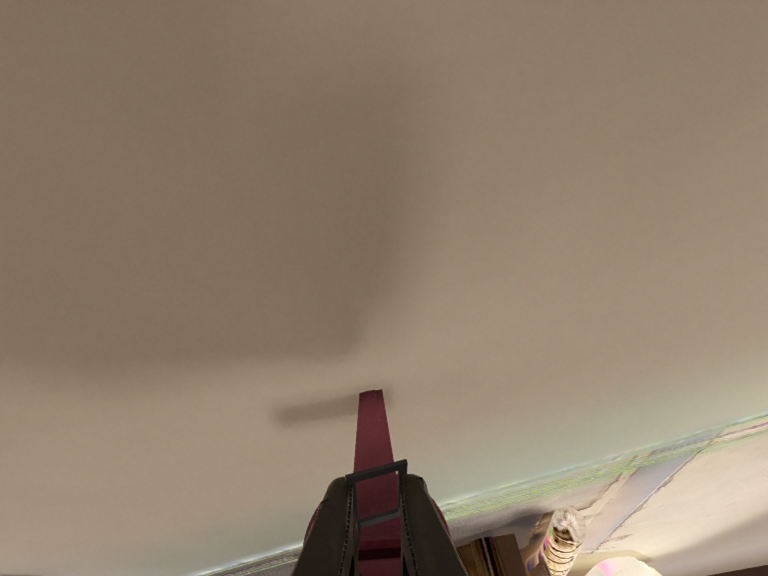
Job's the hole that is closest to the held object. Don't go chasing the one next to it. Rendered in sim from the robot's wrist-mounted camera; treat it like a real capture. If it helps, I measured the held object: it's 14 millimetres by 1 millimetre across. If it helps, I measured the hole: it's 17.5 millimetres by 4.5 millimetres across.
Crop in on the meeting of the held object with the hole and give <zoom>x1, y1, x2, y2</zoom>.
<zoom>290, 436, 430, 576</zoom>
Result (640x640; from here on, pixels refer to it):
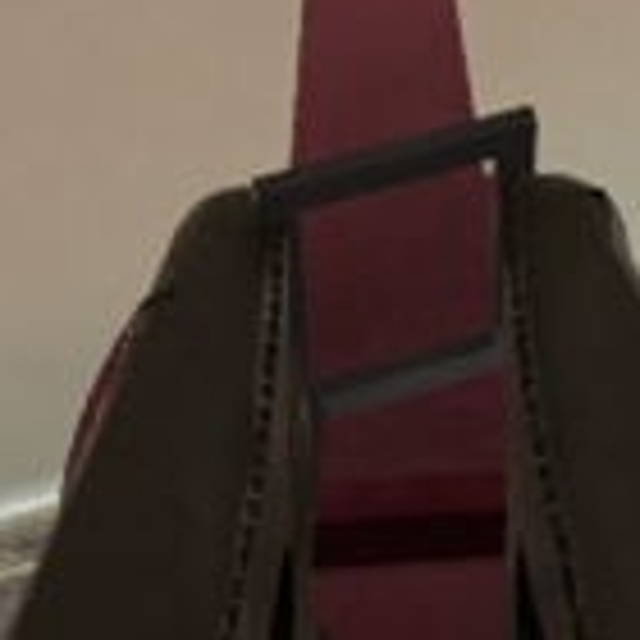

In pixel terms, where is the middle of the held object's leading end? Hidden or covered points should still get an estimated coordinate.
(403, 387)

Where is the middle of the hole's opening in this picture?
(401, 519)

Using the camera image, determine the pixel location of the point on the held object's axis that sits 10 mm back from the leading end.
(399, 267)

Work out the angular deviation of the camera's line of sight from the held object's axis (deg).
31.3

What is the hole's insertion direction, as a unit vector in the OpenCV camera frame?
[-0.01, 0.69, 0.72]

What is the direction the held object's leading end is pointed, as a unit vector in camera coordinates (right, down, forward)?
[0.01, 0.88, 0.47]

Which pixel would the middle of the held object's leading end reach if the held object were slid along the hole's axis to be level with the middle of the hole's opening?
(403, 483)

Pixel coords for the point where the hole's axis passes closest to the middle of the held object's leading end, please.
(400, 428)

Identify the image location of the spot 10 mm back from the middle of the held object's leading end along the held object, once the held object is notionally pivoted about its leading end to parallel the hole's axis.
(402, 333)

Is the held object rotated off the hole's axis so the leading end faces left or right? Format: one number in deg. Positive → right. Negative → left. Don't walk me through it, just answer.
1.0

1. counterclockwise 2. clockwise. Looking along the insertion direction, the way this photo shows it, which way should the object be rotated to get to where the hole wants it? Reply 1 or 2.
2

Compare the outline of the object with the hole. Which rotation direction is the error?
Counterclockwise

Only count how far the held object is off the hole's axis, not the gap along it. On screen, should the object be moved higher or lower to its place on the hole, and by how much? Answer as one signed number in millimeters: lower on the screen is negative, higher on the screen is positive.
-2 mm

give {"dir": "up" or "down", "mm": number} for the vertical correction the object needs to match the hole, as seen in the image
{"dir": "down", "mm": 2}

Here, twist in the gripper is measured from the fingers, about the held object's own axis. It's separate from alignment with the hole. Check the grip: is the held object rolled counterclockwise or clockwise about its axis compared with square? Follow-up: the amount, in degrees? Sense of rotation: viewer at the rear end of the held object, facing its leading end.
14.6° counterclockwise

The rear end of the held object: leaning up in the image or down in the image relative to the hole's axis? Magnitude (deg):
18.0° up

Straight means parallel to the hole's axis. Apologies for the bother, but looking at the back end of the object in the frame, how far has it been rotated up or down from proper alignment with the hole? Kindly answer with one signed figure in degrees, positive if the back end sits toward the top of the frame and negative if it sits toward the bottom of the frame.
+18.0°

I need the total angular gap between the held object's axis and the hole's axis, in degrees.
18.0
